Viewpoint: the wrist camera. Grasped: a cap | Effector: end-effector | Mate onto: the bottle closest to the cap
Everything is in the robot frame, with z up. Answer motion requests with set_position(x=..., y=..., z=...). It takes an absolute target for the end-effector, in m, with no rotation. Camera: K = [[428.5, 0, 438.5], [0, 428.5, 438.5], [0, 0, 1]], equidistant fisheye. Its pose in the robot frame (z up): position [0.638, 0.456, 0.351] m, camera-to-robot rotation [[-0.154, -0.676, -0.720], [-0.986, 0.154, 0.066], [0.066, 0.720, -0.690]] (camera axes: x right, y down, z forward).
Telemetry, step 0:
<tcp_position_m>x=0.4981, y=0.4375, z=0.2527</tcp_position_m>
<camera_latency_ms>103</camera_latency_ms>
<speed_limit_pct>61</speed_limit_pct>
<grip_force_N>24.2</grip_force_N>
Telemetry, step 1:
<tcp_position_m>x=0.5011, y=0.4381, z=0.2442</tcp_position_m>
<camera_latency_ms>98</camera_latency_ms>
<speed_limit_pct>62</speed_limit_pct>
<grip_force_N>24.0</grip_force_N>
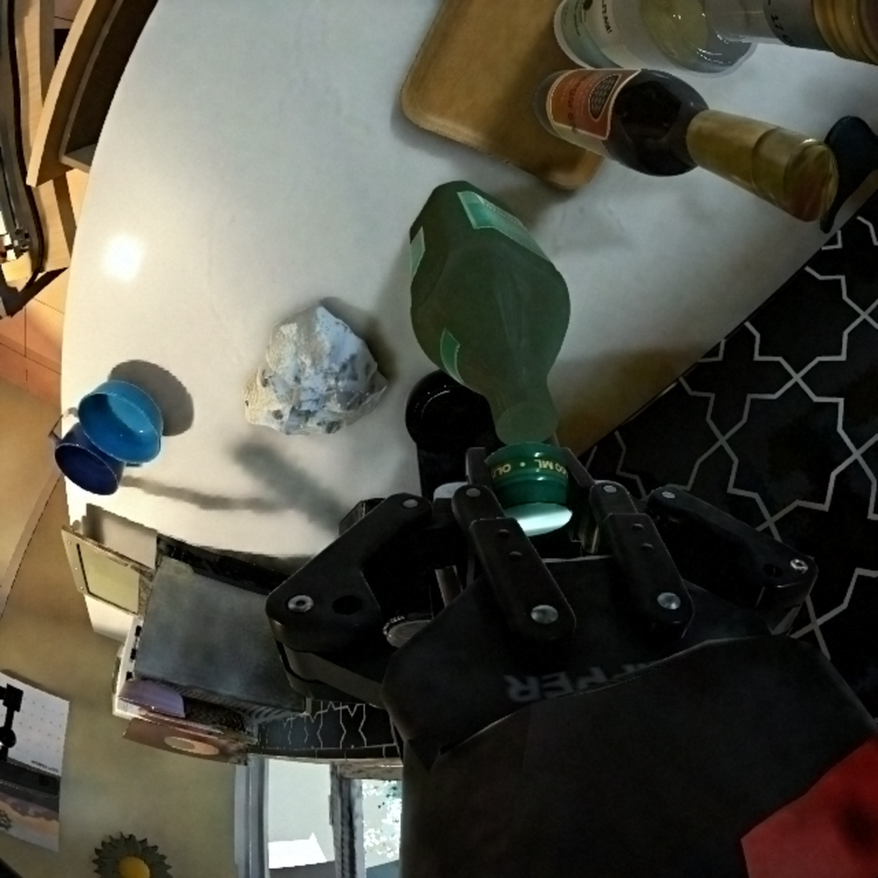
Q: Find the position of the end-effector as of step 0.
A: x=0.4981, y=0.4375, z=0.2527

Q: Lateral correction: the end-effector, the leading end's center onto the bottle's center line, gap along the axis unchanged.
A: set_position(x=0.5056, y=0.4334, z=0.2442)
